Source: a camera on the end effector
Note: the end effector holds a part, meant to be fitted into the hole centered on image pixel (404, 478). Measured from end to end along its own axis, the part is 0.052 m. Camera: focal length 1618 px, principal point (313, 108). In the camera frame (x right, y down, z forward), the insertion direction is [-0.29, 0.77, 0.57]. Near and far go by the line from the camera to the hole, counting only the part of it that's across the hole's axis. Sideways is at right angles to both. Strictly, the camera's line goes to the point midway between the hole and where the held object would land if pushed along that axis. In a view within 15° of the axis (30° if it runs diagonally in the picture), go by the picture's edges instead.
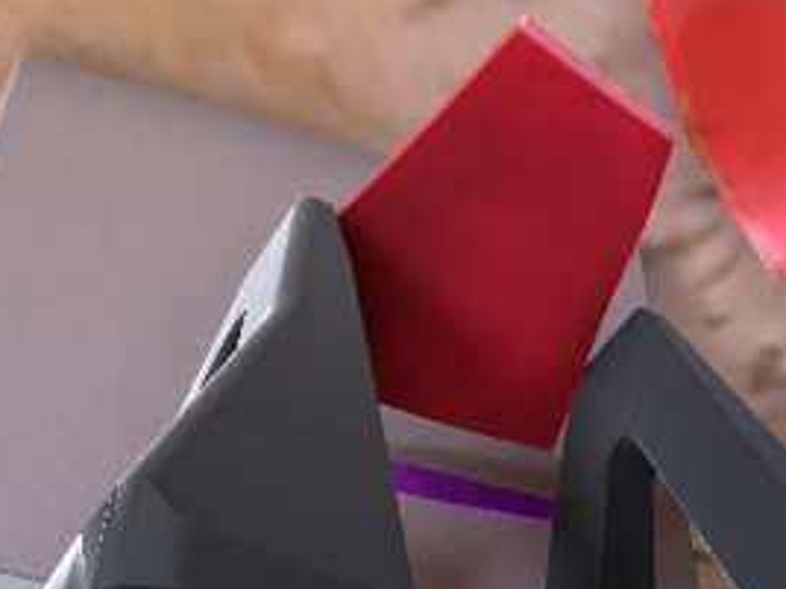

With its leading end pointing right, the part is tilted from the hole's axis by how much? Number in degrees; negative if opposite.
-5
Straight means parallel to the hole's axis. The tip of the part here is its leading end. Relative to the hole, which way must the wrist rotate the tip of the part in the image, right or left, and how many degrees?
Right, 5 degrees
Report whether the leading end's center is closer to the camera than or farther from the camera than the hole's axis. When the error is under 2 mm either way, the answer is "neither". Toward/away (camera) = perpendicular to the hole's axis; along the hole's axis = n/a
Closer
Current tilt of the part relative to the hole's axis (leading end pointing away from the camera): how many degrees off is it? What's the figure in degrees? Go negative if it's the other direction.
-3
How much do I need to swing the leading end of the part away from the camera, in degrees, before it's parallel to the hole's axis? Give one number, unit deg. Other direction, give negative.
3
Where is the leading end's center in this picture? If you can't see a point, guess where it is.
(384, 402)
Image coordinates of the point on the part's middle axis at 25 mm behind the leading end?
(481, 248)
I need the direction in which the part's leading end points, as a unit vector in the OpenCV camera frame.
[-0.39, 0.75, 0.53]
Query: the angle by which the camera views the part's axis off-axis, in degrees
50
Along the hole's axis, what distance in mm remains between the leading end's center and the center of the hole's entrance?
14.6 mm
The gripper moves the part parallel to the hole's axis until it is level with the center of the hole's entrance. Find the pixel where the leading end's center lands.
(346, 483)
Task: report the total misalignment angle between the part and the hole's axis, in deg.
6
